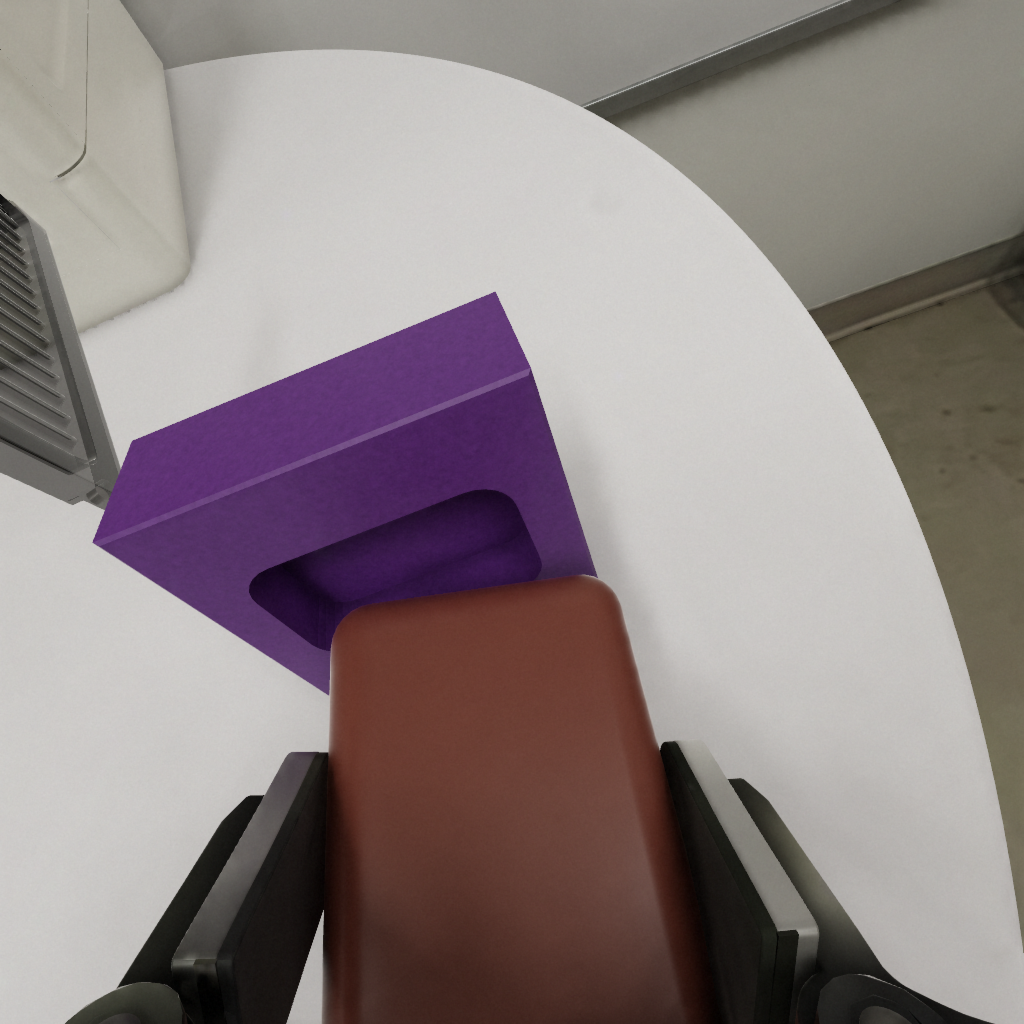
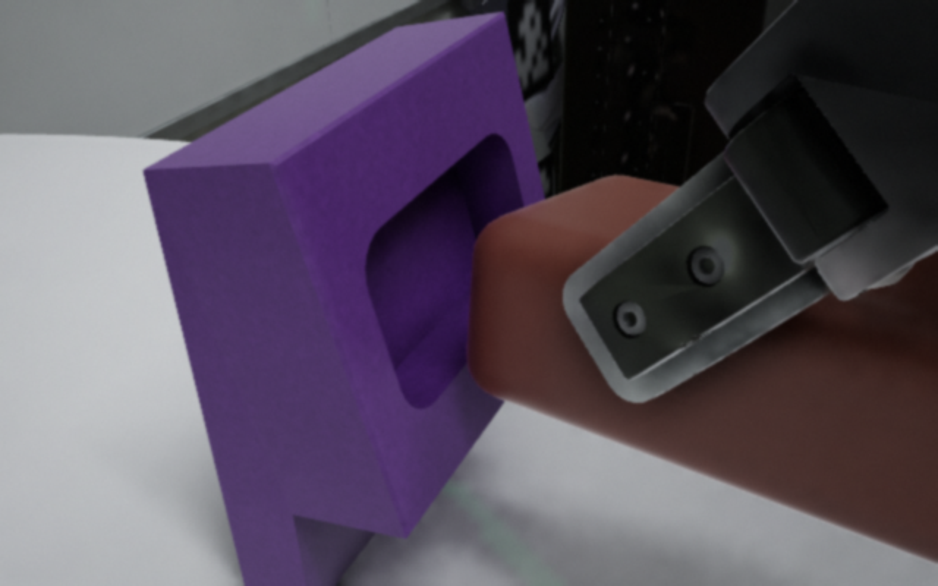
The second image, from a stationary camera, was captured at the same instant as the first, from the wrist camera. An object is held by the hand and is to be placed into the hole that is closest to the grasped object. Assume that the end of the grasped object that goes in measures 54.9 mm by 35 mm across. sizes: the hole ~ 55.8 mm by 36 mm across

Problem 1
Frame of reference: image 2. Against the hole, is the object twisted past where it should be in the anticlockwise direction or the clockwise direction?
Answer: clockwise

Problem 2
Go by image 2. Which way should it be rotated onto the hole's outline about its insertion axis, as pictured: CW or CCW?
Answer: CCW

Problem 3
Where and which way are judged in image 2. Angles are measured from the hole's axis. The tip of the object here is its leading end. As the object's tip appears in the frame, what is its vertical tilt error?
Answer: Tip tilted up

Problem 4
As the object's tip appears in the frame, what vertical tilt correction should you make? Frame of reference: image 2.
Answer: Tip tilted down

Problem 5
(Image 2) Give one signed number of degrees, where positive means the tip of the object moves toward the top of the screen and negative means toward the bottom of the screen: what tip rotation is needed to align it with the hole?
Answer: -13

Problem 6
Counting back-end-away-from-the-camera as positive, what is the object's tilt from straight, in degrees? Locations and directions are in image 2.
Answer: -2 degrees

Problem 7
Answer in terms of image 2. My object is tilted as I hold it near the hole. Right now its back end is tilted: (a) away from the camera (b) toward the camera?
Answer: b

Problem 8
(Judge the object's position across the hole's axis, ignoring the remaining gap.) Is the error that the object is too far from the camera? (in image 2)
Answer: Yes

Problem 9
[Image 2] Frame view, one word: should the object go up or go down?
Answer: up
